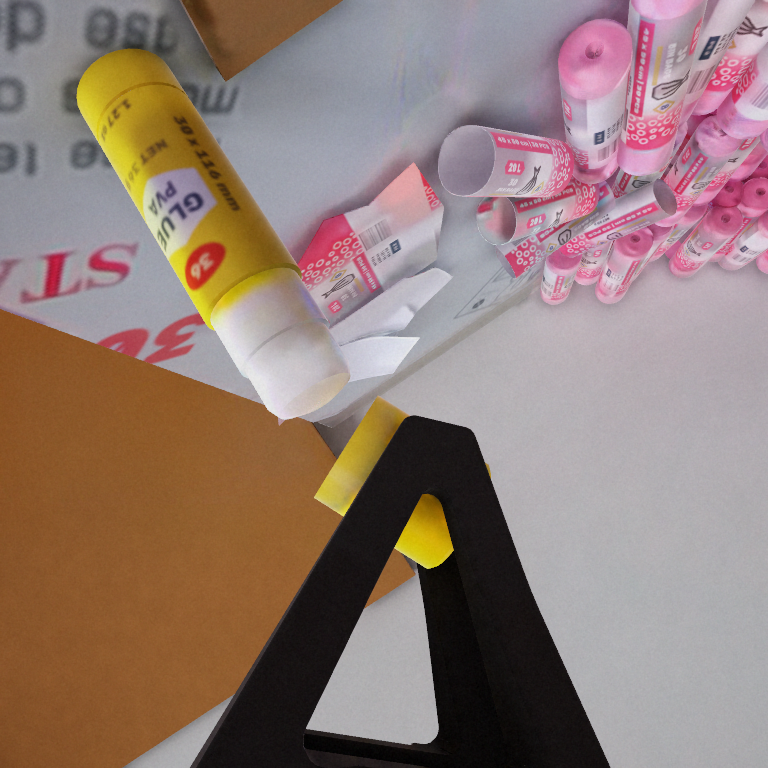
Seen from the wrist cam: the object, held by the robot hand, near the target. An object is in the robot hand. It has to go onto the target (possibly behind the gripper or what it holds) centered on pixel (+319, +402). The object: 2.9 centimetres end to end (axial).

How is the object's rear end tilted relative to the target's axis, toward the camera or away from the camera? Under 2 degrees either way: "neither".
away

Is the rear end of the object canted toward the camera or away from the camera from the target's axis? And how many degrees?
away, 9 degrees

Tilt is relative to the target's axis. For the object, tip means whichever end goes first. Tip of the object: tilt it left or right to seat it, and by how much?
Right by 26°

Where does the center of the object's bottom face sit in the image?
[346, 445]

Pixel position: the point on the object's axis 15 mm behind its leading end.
[405, 482]

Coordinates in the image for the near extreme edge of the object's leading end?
[348, 441]

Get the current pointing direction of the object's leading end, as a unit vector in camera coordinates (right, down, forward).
[-0.85, -0.53, 0.01]

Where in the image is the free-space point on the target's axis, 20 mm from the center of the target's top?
[367, 479]

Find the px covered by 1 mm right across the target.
4.6

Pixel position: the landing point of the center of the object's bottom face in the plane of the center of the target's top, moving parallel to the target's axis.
[318, 402]
